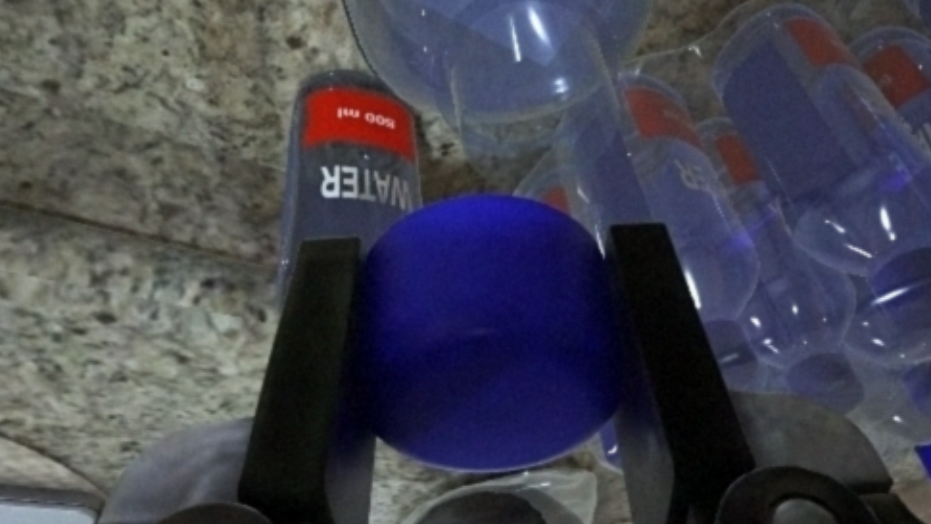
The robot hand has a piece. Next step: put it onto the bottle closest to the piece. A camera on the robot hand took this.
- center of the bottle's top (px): [538, 128]
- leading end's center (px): [485, 284]
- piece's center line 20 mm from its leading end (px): [492, 419]
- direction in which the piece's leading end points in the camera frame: [-0.07, -0.74, 0.67]
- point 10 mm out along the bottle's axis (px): [550, 171]
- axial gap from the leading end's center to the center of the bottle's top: 30.5 mm
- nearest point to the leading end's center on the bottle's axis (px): [577, 275]
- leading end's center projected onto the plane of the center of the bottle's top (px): [461, 134]
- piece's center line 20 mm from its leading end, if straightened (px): [506, 421]
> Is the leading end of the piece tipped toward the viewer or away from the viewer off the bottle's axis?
away
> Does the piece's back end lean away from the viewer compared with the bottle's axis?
no
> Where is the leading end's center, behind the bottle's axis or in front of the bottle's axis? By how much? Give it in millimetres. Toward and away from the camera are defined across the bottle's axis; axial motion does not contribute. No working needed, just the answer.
in front, 2.0 mm
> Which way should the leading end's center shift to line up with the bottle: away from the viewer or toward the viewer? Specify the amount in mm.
away, 2.0 mm
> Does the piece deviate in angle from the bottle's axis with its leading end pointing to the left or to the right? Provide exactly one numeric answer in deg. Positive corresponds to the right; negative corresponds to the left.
+4
